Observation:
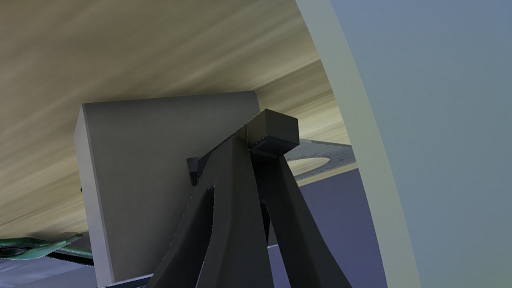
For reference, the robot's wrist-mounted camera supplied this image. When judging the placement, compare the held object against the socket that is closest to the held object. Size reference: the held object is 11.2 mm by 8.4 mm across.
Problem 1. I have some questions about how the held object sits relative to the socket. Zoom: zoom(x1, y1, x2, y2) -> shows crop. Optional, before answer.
zoom(170, 100, 300, 230)
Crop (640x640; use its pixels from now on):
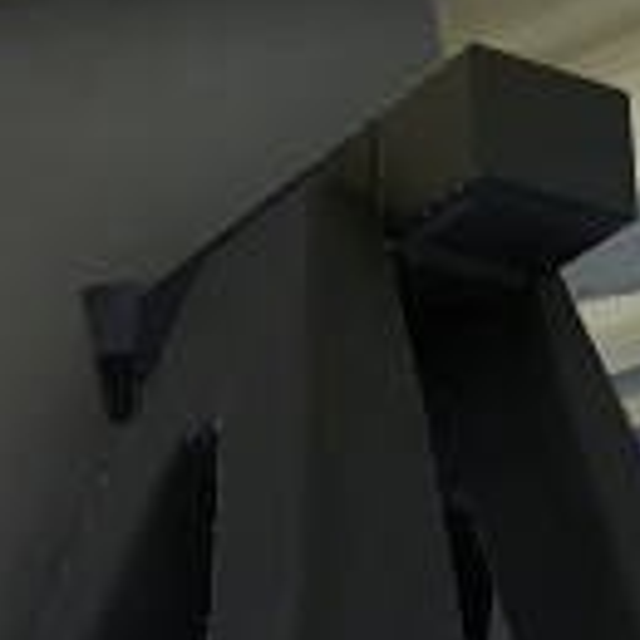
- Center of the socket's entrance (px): (180, 343)
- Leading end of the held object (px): (206, 371)
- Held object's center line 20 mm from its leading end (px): (372, 257)
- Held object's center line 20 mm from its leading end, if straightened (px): (314, 289)

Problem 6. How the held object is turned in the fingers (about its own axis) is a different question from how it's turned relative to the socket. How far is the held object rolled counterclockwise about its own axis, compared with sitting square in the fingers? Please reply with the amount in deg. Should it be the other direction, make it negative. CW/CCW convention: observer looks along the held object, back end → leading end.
5.5

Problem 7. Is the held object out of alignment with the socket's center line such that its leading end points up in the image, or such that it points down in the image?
Down

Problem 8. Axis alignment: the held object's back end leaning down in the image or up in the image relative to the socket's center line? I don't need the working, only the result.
Up

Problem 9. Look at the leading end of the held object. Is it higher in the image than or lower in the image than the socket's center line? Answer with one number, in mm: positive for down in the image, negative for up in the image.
3

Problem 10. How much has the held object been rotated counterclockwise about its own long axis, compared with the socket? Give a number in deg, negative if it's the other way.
-16.8

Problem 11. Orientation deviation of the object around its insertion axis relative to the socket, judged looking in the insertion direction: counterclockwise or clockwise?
clockwise

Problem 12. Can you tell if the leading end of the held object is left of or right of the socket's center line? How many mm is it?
1 mm right

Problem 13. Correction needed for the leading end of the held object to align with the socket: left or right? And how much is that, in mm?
1 mm left

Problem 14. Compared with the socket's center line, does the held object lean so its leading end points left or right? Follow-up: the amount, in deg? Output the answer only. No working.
11.1 degrees left

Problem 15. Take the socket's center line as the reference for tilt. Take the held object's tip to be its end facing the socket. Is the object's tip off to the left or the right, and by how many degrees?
The left, 11.1°
